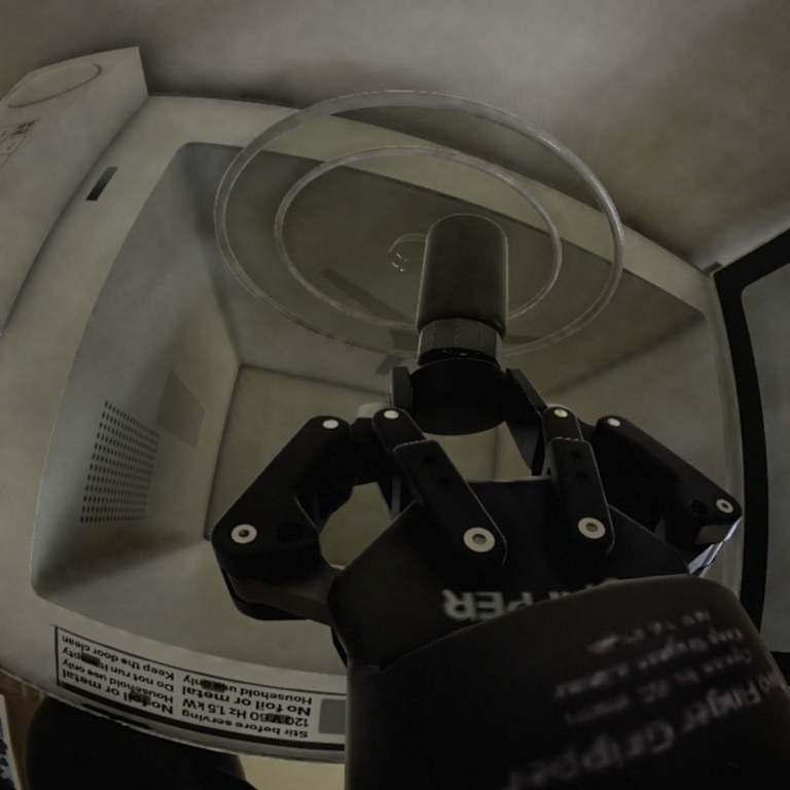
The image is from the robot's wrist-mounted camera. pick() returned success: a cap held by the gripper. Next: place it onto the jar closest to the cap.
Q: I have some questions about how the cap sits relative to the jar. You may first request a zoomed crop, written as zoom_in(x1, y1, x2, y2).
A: zoom_in(370, 320, 510, 460)
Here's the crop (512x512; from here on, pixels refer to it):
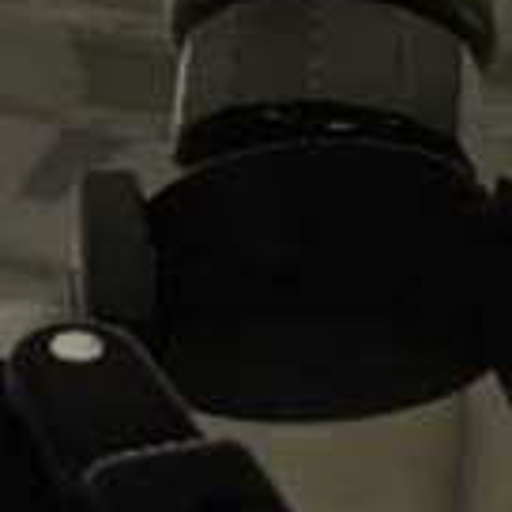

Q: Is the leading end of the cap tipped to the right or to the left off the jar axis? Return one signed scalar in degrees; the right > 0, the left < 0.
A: -9

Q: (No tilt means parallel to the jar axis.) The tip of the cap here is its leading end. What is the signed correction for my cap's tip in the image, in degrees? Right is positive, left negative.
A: 9°

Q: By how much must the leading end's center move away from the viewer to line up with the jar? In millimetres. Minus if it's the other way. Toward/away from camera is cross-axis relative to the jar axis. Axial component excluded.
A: 3.9

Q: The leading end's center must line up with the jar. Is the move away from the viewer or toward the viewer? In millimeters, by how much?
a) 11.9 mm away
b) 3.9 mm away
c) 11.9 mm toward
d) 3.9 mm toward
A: b

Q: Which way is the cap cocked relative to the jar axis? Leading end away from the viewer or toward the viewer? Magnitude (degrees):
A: Away, 6 degrees

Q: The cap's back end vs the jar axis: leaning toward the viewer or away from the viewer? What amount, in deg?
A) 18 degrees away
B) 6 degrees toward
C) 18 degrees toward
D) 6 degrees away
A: B
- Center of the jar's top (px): x=322, y=166
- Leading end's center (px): x=312, y=226
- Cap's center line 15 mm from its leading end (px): x=321, y=347
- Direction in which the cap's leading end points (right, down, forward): [0.00, -0.90, 0.43]
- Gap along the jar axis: 9.2 mm
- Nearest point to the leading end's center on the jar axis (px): x=316, y=238
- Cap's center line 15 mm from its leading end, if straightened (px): x=301, y=351
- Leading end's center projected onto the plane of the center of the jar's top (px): x=319, y=153
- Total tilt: 11 degrees
